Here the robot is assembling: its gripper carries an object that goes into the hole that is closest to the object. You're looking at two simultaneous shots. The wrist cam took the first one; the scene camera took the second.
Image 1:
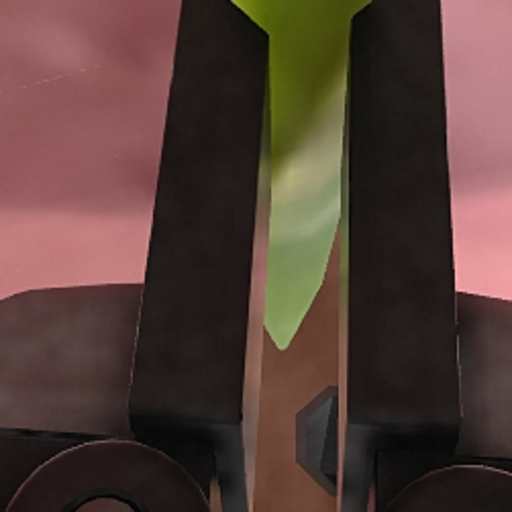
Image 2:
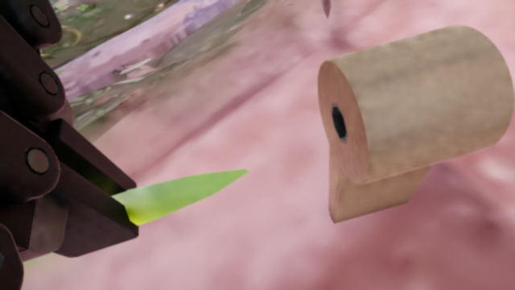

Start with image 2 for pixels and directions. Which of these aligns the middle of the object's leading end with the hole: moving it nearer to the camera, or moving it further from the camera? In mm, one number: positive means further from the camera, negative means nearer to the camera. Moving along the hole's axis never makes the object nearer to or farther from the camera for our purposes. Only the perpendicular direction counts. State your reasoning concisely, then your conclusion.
Image 2: leading end at [248, 170], hole at [339, 123]
Image 1: leading end at [281, 346], hole at [350, 440]
Let g be the gap along the axis, d the offset away from image 2's camera, and s the offset downward in image 2
s ≈ 6.9 mm
In image 2 it looks 29.8 mm out along the axis: 0.96 g + 0.29 d - 0.01 s = 29.8
In image 1 it looks 7.3 mm out along the axis: 0.36 g + 0.88 d + 0.32 s = 7.3
Solving: g = 33.5 mm, d = -7.9 mm
=> 7.9
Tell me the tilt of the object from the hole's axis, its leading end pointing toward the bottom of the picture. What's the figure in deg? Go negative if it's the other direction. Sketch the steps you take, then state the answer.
Leading end at [248, 170]
30 mm back along its center line: [156, 199]
If it were straight, that would be at [154, 196]
The difference has a component of 3.3 px toward the bottom of the picture
At about 3.24 px/mm, that's 3.3 / 3.24 = 1.0 mm
Its rear end leans asin(1.0 / 30) = 2° that way, so its leading end points toward the top of the picture
=> -2
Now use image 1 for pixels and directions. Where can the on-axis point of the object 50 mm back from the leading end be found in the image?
[295, 59]
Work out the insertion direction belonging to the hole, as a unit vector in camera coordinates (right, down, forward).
[-0.02, 0.67, 0.74]
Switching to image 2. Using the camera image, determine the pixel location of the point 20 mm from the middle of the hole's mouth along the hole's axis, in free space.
[282, 139]
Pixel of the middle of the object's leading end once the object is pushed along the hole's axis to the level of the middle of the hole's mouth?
[352, 141]
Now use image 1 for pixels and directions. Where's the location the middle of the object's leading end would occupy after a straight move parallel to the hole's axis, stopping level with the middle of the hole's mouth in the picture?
[270, 459]
